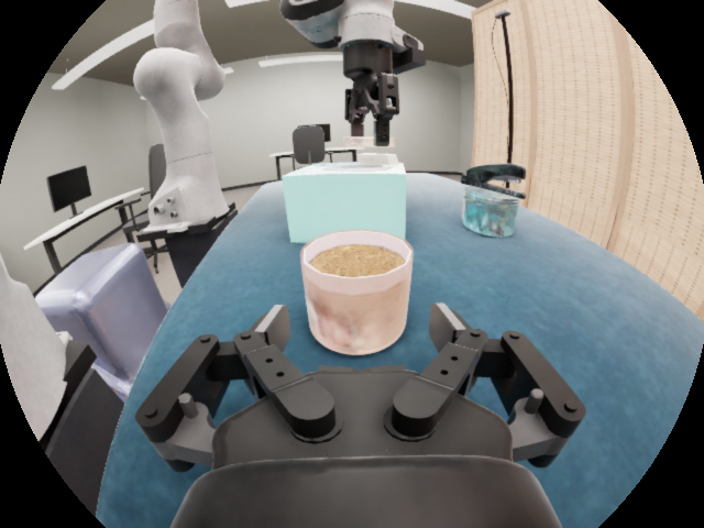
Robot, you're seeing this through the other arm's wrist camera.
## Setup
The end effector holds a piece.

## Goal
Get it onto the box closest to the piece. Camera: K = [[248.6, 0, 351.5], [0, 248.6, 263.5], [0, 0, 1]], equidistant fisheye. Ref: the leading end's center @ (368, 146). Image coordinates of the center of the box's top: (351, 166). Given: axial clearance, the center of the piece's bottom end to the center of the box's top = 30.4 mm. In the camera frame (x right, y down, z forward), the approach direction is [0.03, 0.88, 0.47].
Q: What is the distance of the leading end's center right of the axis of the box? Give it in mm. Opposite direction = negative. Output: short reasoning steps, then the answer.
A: Leading end at (368, 146), box at (351, 166)
Gap along the axis ≈ 30.4 mm
Pushed straight on, it lands at (368, 164)
Its miss has a component of 17.1 px right
Scale that way ≈ 0.64 px/mm
Offset = 17.1 / 0.64 = 26.7 mm
=> +26.7
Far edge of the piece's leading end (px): (367, 145)
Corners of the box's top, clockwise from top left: (281, 175), (317, 163), (402, 162), (406, 173)
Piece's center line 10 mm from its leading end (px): (368, 140)
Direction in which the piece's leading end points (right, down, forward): [0.01, 0.88, 0.47]
